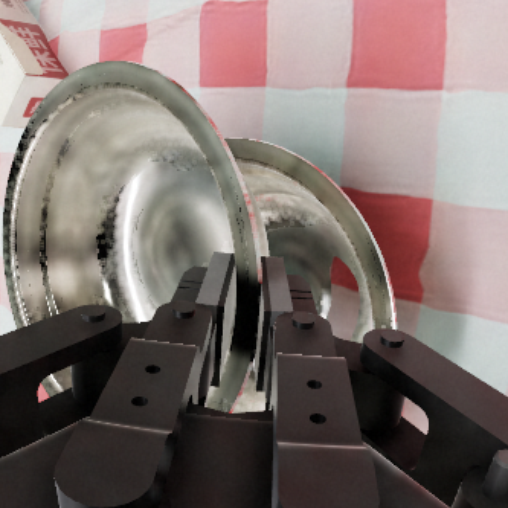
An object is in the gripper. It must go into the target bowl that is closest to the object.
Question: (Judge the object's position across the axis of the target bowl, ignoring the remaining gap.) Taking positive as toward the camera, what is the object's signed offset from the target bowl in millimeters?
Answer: -10 mm
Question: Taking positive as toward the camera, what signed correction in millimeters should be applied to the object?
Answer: +10 mm
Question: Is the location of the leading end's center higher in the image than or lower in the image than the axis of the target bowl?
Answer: higher
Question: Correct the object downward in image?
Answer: Yes
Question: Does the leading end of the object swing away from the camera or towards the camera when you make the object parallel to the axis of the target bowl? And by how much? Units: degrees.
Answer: 0.6 deg away
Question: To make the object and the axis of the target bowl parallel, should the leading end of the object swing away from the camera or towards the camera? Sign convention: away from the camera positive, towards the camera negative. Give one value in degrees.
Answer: 0.6
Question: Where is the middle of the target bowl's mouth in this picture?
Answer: [229, 316]
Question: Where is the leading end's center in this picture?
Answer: [187, 254]
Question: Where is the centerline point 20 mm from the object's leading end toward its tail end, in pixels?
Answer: [148, 259]
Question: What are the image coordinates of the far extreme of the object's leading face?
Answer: [129, 271]
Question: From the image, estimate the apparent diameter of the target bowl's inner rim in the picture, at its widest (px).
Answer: 314
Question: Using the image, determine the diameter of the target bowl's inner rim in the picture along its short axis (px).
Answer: 243
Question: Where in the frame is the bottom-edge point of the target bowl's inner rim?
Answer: [266, 464]
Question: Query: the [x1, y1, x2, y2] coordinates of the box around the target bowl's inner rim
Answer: [124, 155, 375, 463]
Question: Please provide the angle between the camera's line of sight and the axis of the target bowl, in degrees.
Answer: 41.1
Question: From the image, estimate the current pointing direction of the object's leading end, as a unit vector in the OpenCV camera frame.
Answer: [0.63, -0.05, 0.78]
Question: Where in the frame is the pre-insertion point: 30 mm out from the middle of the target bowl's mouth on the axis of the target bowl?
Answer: [173, 334]
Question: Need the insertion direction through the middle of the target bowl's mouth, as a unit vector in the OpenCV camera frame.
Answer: [0.61, -0.07, 0.79]
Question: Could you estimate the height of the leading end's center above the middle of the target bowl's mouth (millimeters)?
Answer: 4
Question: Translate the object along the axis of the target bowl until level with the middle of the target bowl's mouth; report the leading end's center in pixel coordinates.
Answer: [194, 252]
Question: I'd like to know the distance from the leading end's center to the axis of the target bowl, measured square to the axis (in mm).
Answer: 29
